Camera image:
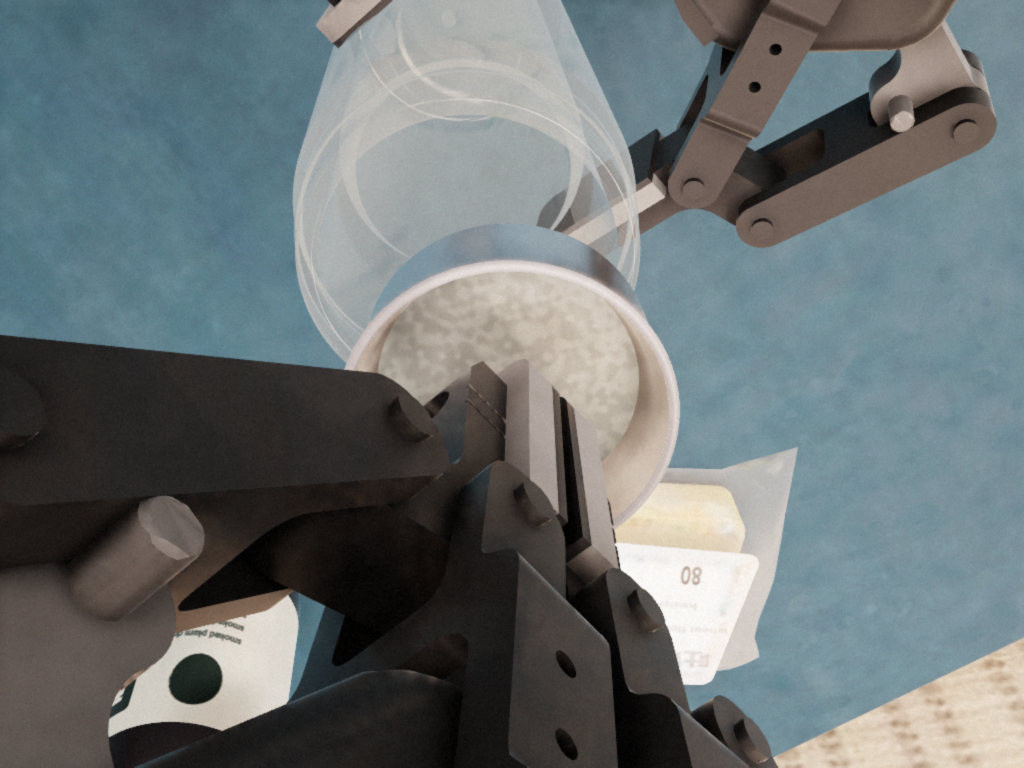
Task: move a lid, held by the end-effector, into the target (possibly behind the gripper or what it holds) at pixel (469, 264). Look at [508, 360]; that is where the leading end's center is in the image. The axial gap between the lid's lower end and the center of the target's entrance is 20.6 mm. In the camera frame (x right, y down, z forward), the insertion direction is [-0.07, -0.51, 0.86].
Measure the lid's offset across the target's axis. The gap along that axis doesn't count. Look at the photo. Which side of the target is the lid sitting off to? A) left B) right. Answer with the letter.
B
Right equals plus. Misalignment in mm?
4.9 mm
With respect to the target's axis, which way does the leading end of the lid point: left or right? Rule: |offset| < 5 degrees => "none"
none
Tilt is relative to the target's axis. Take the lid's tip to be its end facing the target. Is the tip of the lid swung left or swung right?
It's swung right.
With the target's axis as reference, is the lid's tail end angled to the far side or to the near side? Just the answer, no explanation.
Near side
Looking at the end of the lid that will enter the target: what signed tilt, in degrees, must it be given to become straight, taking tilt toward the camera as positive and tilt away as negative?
4°
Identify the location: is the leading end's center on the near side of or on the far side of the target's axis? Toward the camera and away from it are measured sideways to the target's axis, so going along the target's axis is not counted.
Far side
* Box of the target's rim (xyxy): [316, 116, 619, 393]
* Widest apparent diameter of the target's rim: 303 px
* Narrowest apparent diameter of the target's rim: 276 px
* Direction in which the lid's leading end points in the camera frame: [-0.01, -0.45, 0.89]
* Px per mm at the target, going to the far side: 5.1
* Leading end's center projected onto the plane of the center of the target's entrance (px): [500, 304]
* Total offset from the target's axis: 9.9 mm
